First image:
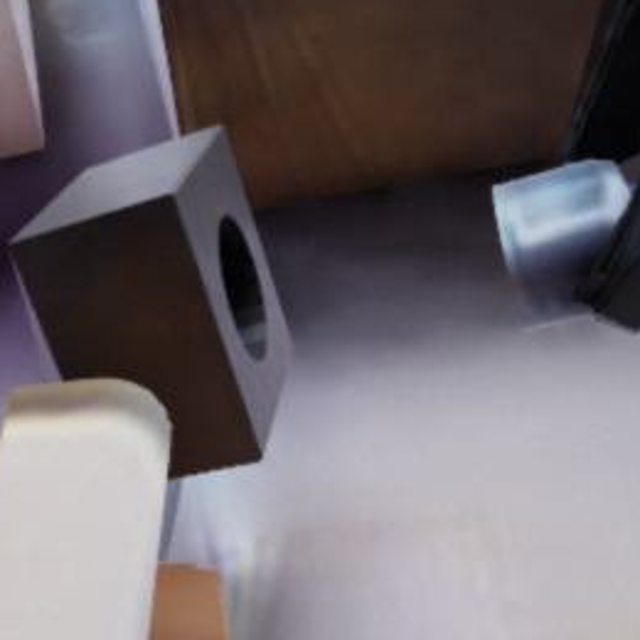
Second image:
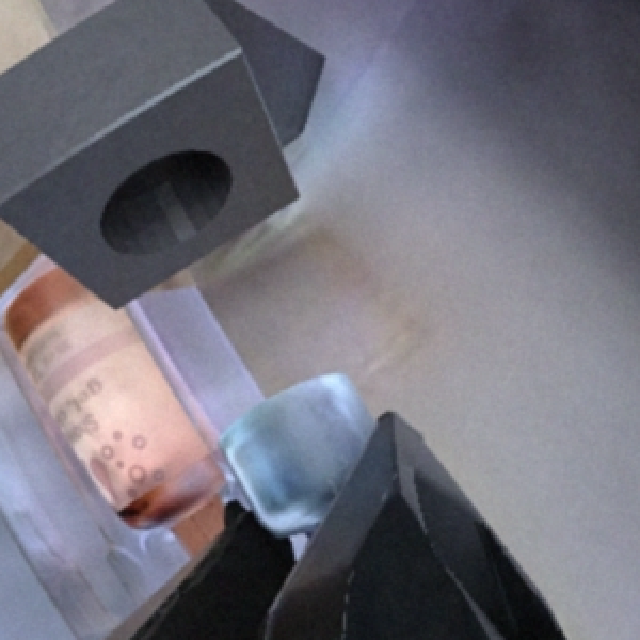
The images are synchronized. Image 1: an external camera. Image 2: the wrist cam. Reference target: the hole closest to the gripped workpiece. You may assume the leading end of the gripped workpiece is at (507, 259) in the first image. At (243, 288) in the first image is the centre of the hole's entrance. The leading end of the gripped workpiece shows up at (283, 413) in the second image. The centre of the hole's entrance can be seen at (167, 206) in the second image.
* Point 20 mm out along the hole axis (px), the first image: (405, 245)
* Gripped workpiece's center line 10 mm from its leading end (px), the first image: (601, 234)
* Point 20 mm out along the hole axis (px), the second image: (234, 328)
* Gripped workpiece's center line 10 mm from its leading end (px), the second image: (325, 487)
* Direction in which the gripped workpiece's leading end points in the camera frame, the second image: [-0.46, -0.75, 0.48]
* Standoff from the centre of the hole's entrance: 30 mm
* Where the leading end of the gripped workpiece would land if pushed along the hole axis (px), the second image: (178, 223)
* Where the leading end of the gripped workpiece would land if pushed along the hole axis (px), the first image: (254, 323)
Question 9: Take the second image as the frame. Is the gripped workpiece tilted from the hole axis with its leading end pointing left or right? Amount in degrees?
1° right
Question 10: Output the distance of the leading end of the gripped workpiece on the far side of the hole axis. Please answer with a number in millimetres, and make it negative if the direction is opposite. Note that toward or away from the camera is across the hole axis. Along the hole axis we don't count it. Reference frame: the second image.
+5
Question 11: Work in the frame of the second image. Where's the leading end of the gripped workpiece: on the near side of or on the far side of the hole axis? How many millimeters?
5 mm to the far side
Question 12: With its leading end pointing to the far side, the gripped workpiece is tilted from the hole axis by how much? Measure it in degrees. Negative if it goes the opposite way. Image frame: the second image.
+1
